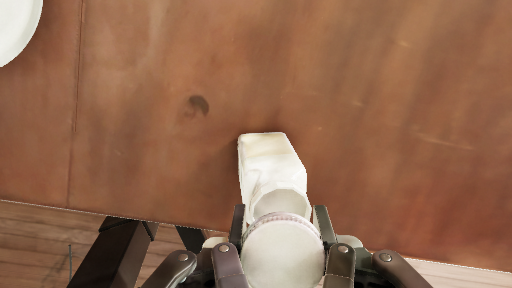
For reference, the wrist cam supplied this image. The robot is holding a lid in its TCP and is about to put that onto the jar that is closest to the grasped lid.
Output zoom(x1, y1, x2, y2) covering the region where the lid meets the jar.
zoom(160, 138, 310, 288)
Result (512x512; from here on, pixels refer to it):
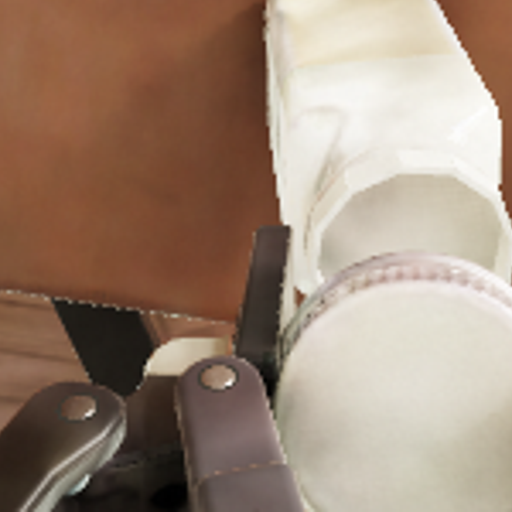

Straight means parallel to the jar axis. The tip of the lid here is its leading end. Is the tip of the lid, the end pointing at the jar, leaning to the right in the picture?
Yes

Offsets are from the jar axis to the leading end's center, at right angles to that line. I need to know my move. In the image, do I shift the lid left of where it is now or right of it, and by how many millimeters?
Right of it, 5.8 mm

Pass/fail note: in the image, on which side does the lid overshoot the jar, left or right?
Left

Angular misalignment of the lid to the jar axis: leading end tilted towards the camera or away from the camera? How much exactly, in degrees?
14.7 degrees away

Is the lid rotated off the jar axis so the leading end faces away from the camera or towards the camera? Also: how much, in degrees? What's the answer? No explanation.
14.7 degrees away

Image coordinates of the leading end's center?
x=414, y=392

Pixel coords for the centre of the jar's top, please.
x=413, y=260

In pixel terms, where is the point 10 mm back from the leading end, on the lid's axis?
x=419, y=421

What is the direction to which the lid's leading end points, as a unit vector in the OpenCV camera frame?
[0.01, -0.10, 0.99]

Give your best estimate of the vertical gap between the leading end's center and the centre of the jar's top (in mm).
36.5

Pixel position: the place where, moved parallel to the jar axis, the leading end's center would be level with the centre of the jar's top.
x=381, y=265
